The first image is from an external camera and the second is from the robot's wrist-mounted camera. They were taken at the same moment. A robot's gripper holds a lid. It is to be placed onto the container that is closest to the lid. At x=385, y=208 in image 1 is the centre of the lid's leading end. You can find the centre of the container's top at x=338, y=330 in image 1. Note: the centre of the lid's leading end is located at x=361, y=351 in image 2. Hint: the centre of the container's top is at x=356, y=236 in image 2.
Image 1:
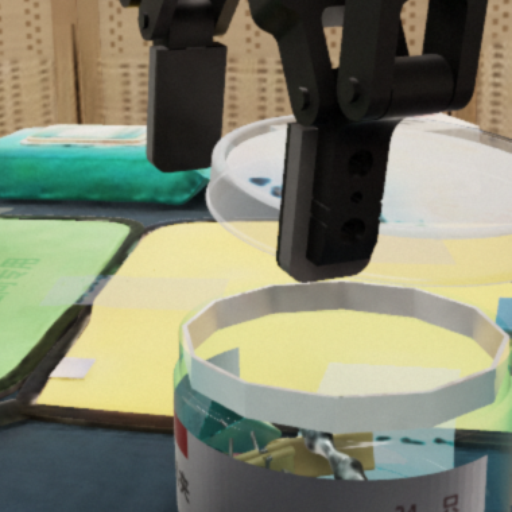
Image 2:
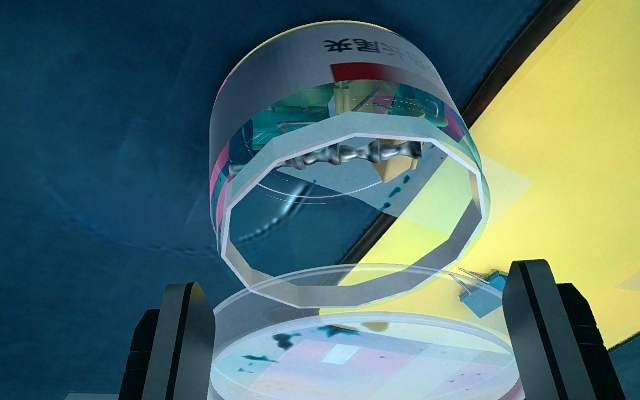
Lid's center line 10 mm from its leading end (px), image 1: x=390, y=175
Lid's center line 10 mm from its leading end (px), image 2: x=363, y=382
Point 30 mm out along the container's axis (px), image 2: x=374, y=309
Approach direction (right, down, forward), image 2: [-0.14, -0.72, 0.68]
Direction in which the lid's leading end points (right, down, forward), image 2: [0.00, -0.76, 0.65]
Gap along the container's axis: 37.9 mm
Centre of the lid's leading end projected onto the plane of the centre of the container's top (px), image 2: x=341, y=258
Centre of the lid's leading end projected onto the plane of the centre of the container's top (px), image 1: x=382, y=330
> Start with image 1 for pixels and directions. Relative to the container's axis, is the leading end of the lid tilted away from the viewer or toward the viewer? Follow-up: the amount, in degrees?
Away, 6°
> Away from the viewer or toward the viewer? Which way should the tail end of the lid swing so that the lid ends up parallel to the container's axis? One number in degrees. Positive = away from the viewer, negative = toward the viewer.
6
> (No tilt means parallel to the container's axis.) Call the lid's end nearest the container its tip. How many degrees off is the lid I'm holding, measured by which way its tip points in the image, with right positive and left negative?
-6°
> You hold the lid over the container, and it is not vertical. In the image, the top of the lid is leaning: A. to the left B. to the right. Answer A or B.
B
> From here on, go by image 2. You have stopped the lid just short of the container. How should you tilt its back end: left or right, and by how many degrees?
Right, 9°
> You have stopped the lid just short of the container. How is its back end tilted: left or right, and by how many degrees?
Left, 9°
